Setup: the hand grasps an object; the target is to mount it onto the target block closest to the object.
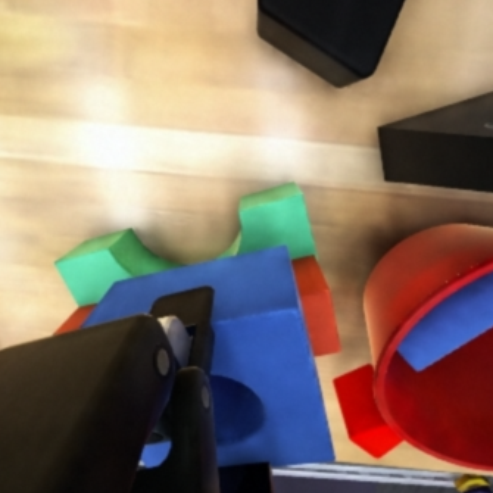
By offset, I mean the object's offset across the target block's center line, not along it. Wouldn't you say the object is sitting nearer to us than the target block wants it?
Yes

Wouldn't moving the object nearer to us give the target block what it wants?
No

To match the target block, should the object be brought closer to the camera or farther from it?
Farther

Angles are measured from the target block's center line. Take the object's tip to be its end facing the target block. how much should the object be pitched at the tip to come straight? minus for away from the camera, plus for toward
-5°

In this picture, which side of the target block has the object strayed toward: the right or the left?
It has strayed toward the right.

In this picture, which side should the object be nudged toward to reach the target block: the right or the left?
It should be nudged toward the left.
